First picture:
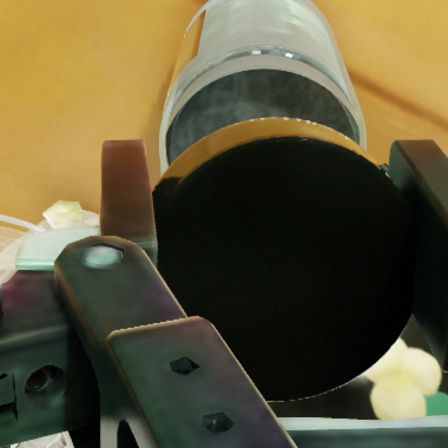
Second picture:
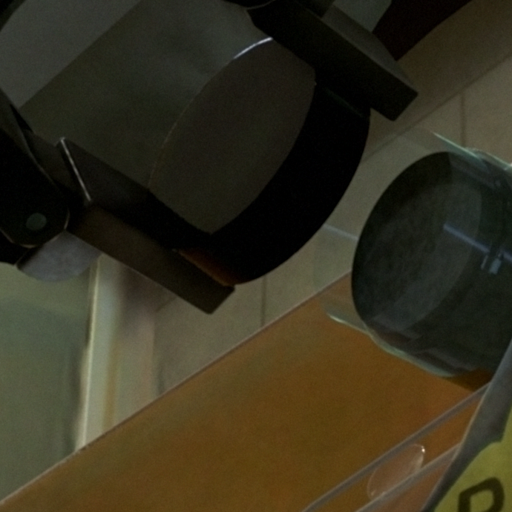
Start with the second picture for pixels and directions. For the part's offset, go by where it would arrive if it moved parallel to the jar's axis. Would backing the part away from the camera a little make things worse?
No

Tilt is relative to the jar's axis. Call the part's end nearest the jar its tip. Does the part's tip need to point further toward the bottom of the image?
No

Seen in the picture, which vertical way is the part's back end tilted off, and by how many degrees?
Up, 8°
